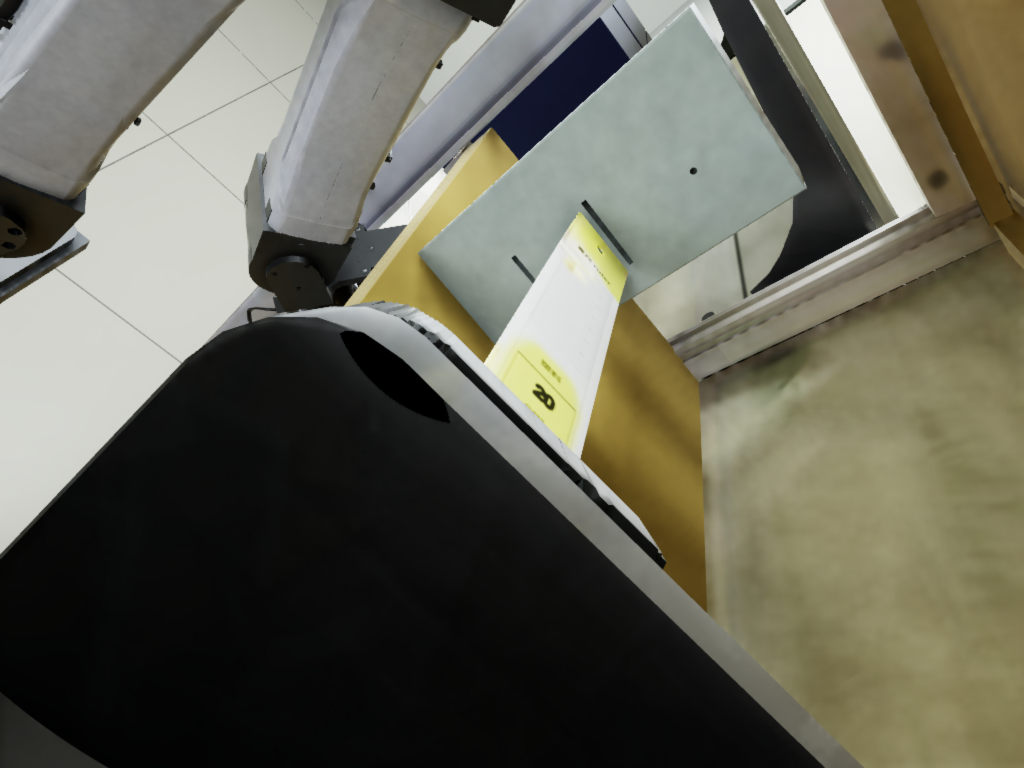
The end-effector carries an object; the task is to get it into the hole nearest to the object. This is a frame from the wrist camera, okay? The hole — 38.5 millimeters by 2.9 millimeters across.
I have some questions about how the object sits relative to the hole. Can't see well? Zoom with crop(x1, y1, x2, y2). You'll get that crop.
crop(490, 170, 790, 470)
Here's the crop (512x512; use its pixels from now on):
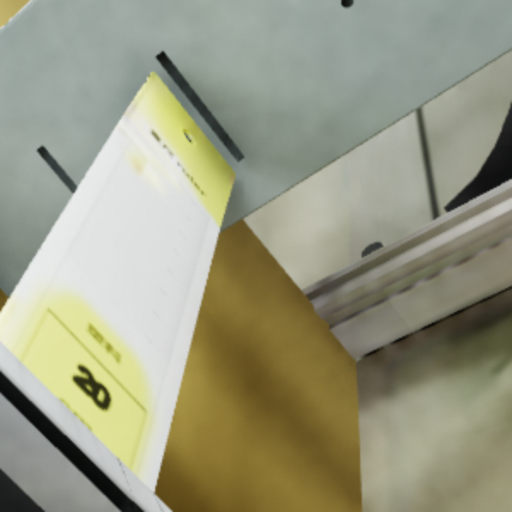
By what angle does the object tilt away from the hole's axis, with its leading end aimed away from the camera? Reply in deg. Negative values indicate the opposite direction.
4.4
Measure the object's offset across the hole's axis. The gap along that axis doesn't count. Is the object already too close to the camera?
No
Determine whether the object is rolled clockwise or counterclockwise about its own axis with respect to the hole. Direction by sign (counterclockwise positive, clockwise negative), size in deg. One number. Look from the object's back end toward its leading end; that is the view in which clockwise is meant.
1.2
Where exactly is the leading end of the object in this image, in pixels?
(194,124)
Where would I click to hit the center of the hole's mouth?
(201,107)
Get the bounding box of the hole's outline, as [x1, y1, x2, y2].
[156, 50, 243, 161]
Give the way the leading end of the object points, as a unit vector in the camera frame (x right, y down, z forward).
[0.25, -0.50, 0.83]
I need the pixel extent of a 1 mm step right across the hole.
3.5
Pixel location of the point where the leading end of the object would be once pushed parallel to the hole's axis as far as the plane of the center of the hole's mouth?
(197,116)
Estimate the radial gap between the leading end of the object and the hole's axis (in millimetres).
2.9 mm
